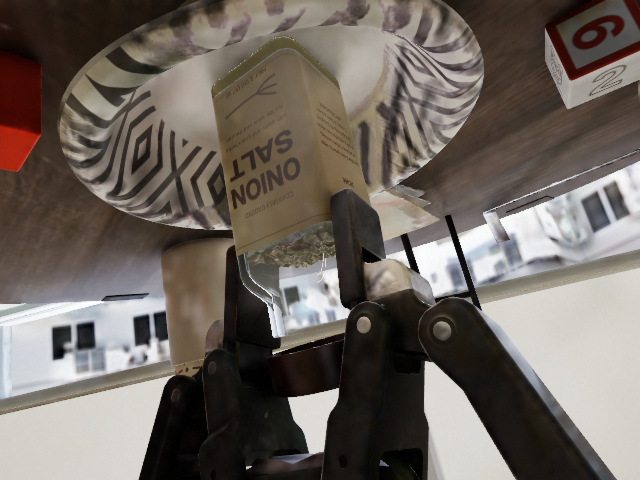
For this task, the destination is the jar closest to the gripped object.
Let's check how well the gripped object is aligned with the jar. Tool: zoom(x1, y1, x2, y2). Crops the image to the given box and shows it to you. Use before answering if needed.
zoom(250, 220, 440, 410)
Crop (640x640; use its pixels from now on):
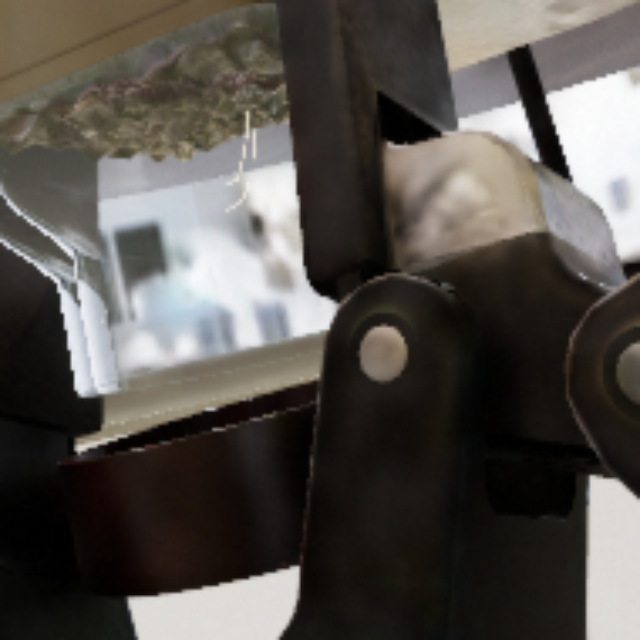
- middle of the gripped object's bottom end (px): (269, 402)
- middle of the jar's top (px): (261, 356)
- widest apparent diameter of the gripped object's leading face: 438 px
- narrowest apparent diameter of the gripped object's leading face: 23 px
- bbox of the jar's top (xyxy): [77, 314, 444, 396]
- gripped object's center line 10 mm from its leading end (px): (296, 502)
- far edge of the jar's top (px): (263, 364)
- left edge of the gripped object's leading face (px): (59, 460)
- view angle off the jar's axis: 87°
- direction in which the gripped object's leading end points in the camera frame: [-0.26, -0.94, 0.20]
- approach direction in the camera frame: [-0.21, -0.94, 0.27]
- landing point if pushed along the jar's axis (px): (259, 356)

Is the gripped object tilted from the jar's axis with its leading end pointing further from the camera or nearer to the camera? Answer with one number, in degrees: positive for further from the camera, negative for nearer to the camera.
-4

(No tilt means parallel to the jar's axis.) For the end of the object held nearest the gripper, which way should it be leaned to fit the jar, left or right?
left

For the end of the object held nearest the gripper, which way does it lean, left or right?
right

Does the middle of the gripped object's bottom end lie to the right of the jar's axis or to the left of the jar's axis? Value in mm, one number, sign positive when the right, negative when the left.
-0.2

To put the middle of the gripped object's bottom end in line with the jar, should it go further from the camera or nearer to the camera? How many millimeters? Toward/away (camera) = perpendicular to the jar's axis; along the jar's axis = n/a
Hard to tell from this view: somewhere between 18.0 mm nearer and 10.0 mm further. A closer look or another angle would help.
